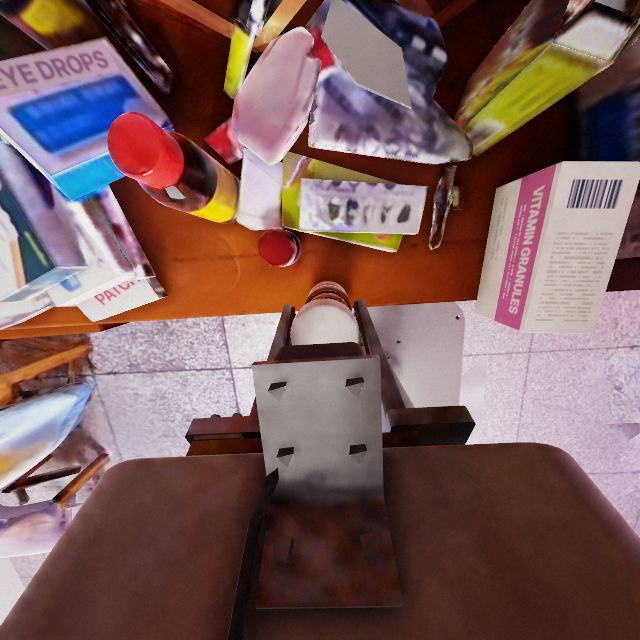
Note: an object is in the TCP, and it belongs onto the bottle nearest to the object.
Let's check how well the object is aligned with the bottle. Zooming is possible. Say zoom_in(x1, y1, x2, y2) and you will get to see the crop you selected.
zoom_in(270, 270, 370, 370)
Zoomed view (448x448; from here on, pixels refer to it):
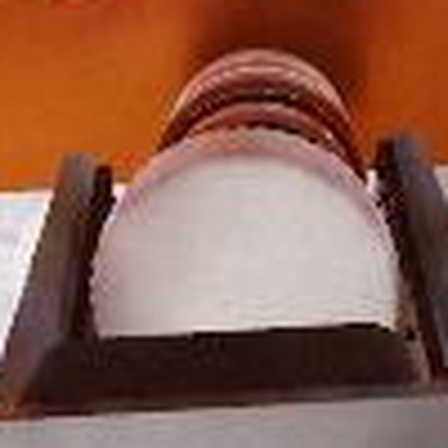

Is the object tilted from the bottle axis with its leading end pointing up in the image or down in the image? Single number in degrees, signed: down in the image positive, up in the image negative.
-5
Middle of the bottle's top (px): [258, 212]
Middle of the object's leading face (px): [245, 268]
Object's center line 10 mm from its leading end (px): [245, 299]

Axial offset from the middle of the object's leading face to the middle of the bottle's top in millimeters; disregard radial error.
Can't tell exactly from nearly end-on: probably 15 to 33 mm. A side view would help.
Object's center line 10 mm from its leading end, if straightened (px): [244, 293]
